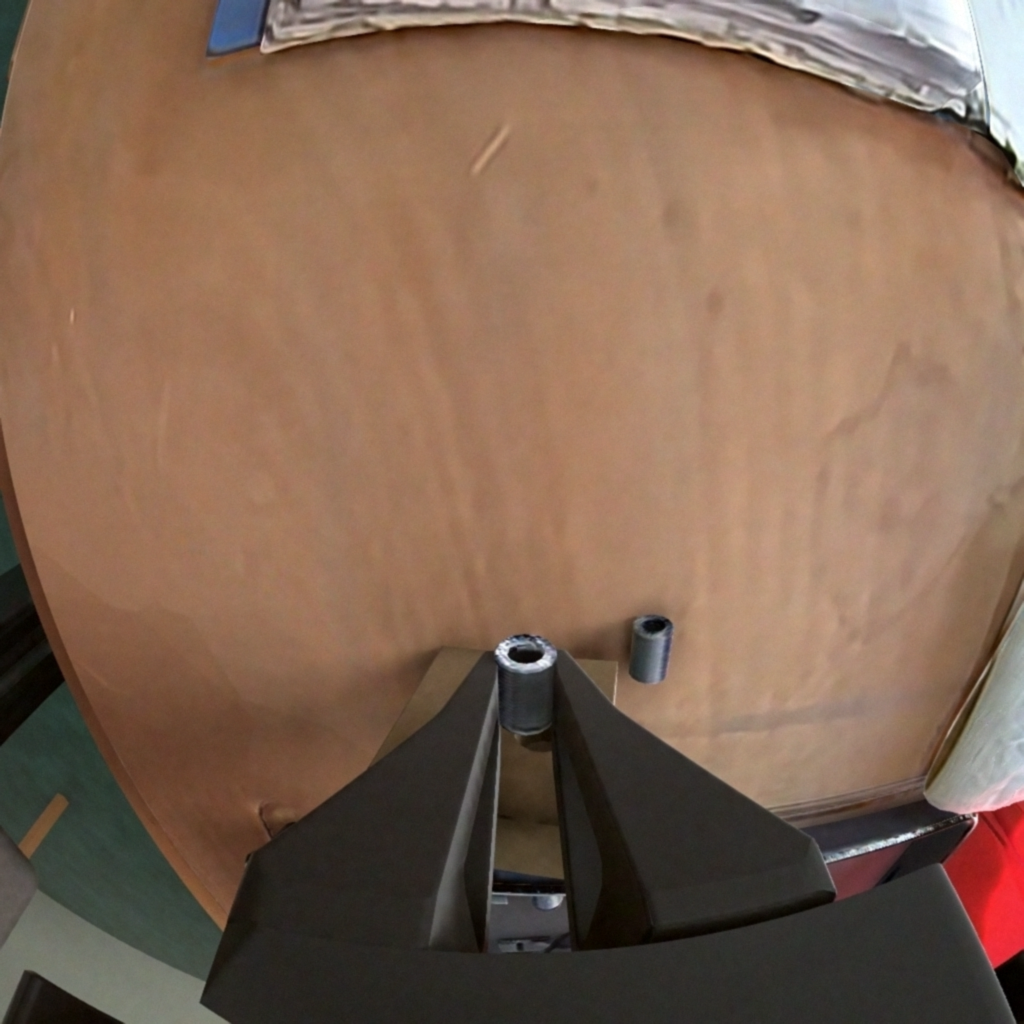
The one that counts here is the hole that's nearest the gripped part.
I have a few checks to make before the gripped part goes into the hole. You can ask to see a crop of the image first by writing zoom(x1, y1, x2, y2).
zoom(400, 570, 710, 880)
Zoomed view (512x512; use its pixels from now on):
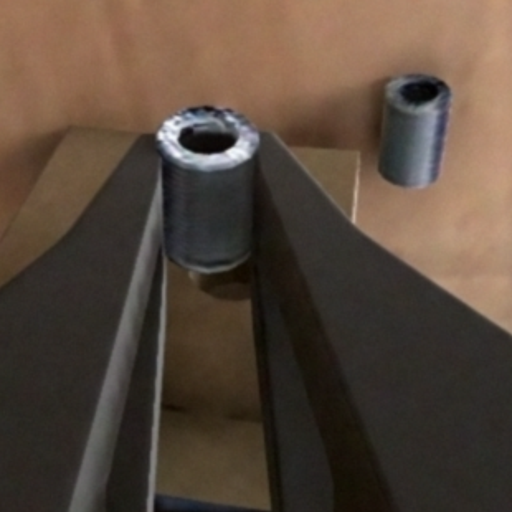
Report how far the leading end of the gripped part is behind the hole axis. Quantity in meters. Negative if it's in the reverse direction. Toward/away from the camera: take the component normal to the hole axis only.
-0.011
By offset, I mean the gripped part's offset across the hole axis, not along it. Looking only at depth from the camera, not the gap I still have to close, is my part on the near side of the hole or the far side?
It's on the near side.
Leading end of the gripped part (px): (207, 241)
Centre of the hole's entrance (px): (236, 267)
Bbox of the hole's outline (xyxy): [189, 235, 283, 300]
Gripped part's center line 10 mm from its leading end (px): (207, 186)
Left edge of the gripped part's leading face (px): (159, 241)
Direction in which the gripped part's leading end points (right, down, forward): [0.02, 0.92, 0.39]
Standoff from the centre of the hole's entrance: 0.016 m
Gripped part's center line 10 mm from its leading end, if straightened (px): (204, 184)
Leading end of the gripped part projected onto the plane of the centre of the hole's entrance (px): (211, 319)
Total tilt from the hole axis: 3.3°
